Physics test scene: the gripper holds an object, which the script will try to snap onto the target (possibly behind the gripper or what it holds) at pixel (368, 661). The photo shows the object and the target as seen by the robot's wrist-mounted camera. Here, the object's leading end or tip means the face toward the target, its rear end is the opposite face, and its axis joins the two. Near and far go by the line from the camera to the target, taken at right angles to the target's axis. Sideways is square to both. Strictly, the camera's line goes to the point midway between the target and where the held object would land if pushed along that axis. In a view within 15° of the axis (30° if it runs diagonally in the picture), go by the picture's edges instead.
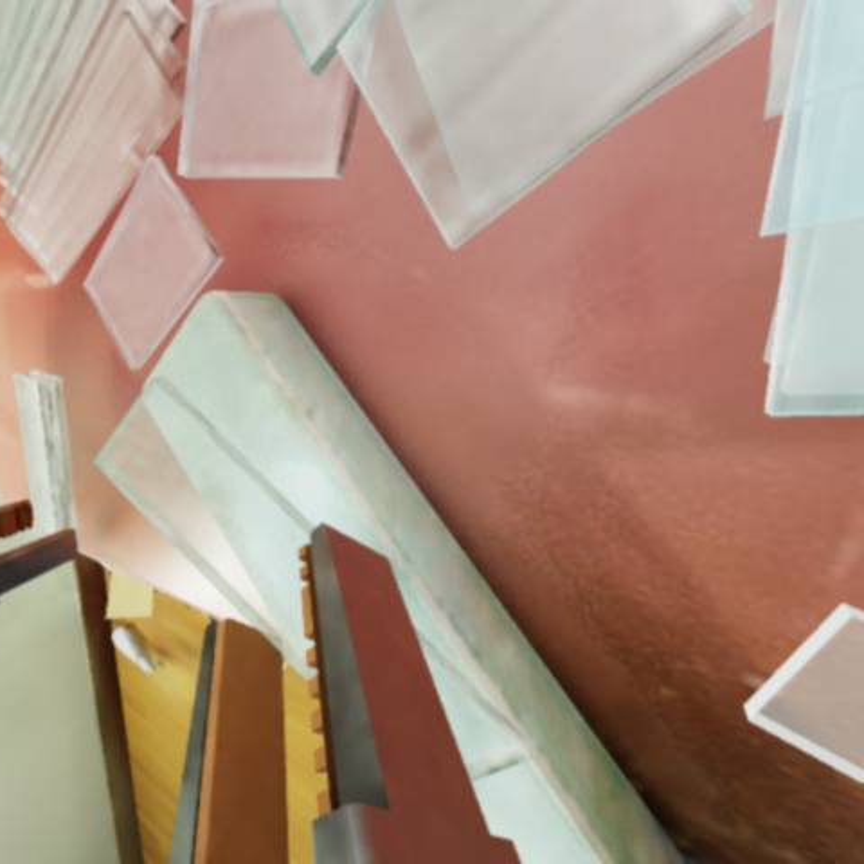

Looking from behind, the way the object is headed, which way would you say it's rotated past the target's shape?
Counterclockwise.

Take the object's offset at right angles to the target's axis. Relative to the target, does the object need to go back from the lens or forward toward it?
Back from the lens, 18 mm.

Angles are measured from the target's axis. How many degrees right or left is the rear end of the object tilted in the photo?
15° right.

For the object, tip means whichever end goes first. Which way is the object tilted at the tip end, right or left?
Left

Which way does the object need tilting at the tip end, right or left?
Right

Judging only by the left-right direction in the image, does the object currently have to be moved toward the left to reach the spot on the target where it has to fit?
No

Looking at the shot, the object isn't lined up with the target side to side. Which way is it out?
Left
